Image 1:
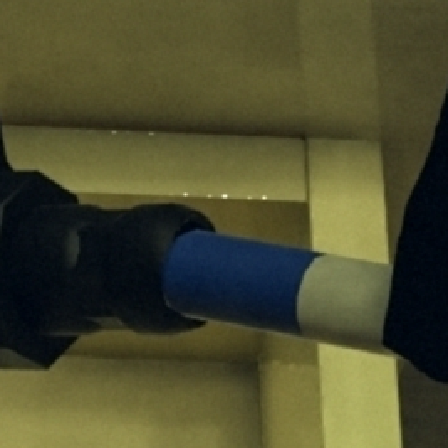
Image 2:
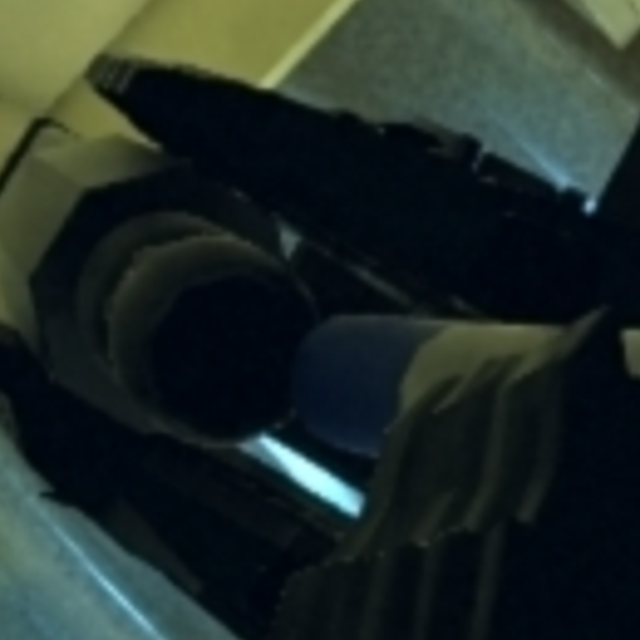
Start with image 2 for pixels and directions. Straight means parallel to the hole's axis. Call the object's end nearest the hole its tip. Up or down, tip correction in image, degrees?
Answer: Up 8.0°
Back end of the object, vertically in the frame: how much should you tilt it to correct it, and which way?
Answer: 8.0°, down
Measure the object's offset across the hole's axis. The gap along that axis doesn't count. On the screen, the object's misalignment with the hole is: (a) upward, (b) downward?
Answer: (b) downward
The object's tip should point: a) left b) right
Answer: b
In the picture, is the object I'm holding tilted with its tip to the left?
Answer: Yes
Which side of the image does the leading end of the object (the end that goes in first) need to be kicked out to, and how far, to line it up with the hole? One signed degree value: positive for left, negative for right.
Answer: -6.0°
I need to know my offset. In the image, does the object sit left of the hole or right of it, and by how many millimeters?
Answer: Right of it, 7.0 mm
